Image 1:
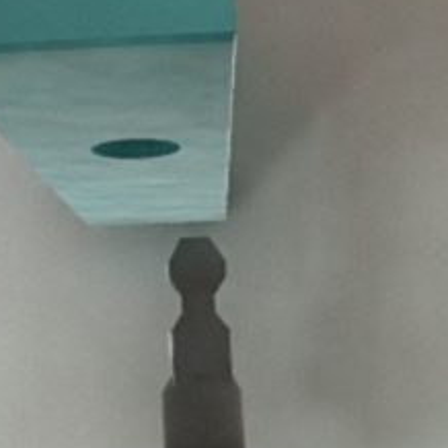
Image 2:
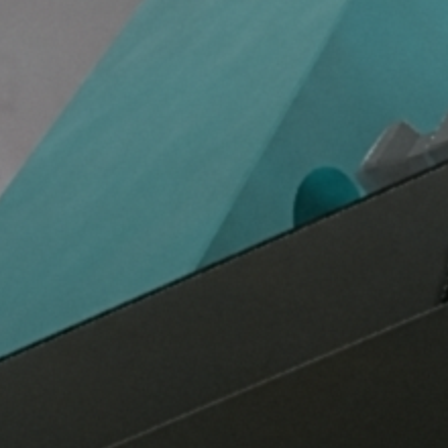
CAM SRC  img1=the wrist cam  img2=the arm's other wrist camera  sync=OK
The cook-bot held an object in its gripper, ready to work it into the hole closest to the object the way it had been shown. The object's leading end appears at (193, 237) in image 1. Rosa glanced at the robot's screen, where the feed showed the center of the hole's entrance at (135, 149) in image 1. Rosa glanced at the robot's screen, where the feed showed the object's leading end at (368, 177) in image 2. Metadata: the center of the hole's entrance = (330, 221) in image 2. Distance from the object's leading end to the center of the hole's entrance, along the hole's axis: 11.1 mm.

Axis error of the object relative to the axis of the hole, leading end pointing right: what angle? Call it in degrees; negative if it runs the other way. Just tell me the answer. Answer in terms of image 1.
-0.3
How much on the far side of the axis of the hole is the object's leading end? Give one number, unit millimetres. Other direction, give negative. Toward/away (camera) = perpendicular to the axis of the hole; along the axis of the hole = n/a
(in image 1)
-4
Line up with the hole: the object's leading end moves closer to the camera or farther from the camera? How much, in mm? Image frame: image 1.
4 mm farther
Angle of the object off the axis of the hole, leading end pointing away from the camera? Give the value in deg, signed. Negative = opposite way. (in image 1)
0.0
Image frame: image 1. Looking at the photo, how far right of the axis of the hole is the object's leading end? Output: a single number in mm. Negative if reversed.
6
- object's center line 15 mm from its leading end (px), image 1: (200, 372)
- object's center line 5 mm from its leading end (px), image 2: (410, 165)
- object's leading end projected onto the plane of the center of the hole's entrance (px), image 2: (278, 203)
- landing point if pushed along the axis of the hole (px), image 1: (189, 140)
